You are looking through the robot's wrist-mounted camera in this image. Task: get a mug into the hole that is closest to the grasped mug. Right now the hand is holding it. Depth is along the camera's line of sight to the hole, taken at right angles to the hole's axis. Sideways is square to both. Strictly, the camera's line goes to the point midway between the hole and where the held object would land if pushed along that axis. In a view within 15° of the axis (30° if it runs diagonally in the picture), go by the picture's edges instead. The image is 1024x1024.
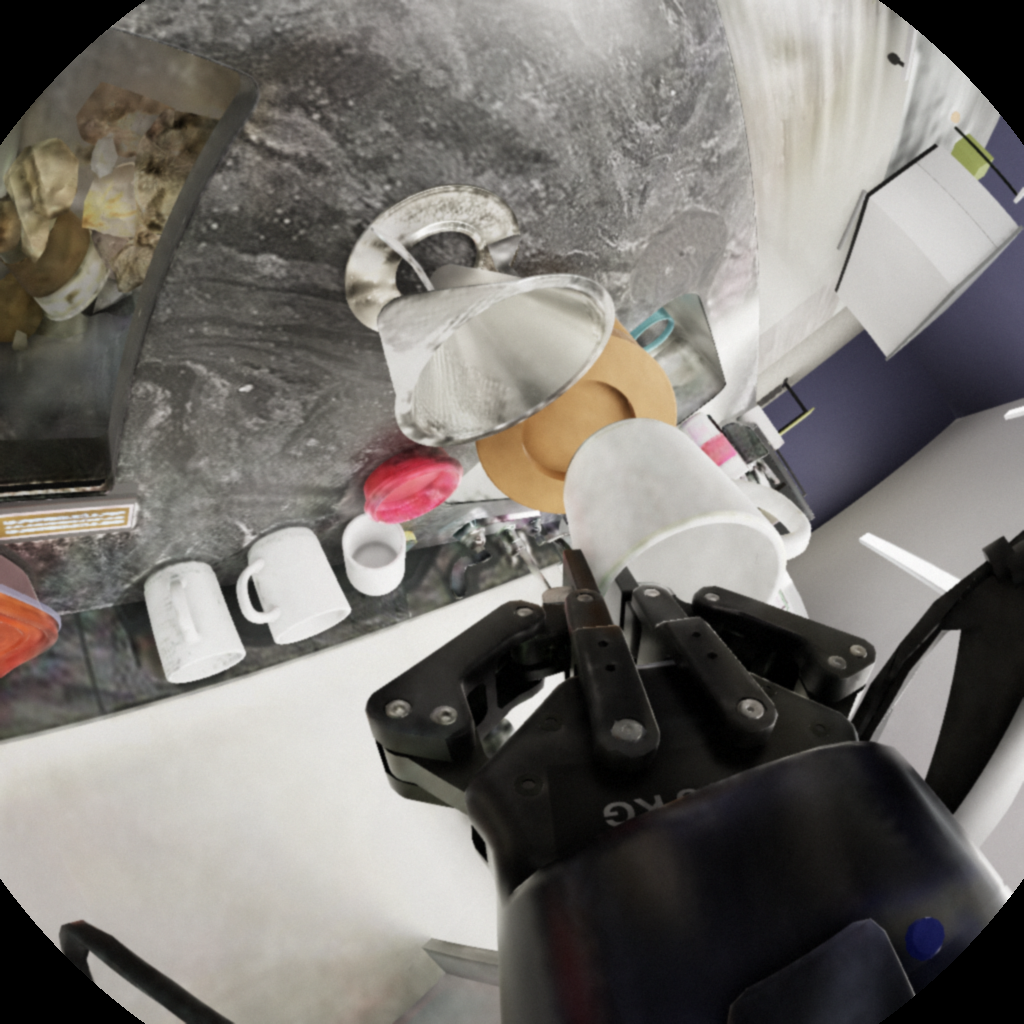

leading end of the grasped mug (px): [631, 479]
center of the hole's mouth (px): [580, 434]
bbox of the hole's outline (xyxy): [522, 379, 636, 481]
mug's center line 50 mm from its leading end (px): [661, 538]
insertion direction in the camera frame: [-0.10, -0.64, 0.76]
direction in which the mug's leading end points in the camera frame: [-0.04, -0.57, 0.82]
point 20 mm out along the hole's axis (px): [587, 449]
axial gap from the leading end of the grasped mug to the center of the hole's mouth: 72.7 mm
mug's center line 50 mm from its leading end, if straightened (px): [664, 546]
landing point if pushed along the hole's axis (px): [596, 415]
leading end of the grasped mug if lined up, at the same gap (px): [610, 501]
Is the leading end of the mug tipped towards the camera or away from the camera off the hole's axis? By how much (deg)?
away, 6°
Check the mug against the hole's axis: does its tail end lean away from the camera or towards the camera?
towards
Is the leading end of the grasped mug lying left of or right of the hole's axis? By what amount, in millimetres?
right, 15.1 mm
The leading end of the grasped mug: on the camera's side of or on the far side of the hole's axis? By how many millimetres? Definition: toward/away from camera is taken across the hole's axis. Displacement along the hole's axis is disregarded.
camera's side, 7.2 mm
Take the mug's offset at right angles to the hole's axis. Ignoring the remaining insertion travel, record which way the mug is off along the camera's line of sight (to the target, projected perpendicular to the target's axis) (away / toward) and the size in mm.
Toward, 7.2 mm
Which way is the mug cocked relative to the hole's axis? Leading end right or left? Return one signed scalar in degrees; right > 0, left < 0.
0
